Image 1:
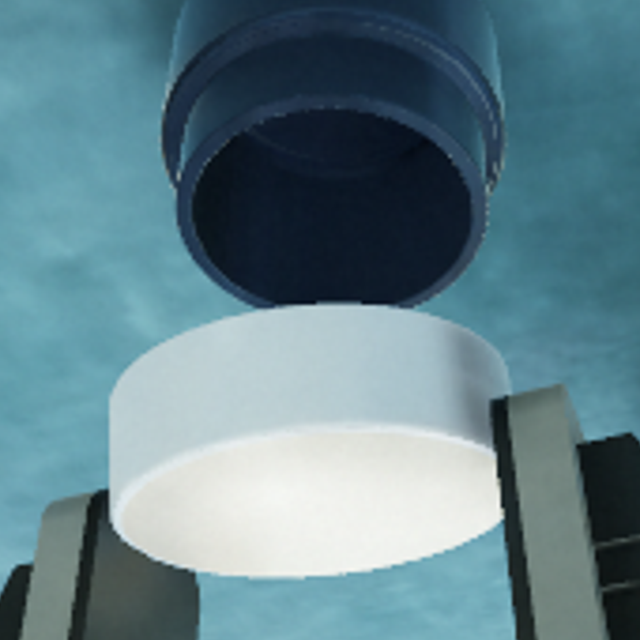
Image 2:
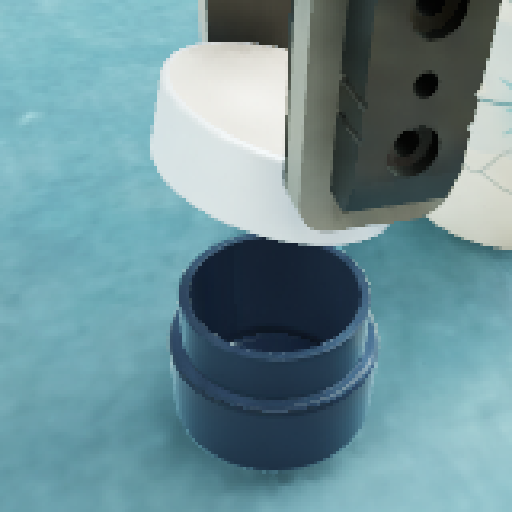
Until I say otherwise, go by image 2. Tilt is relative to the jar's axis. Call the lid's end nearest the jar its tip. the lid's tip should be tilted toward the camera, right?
no

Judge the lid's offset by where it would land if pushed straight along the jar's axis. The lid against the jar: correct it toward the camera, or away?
away

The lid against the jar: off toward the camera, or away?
toward the camera

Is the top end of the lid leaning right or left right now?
Right

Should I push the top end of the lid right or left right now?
Left
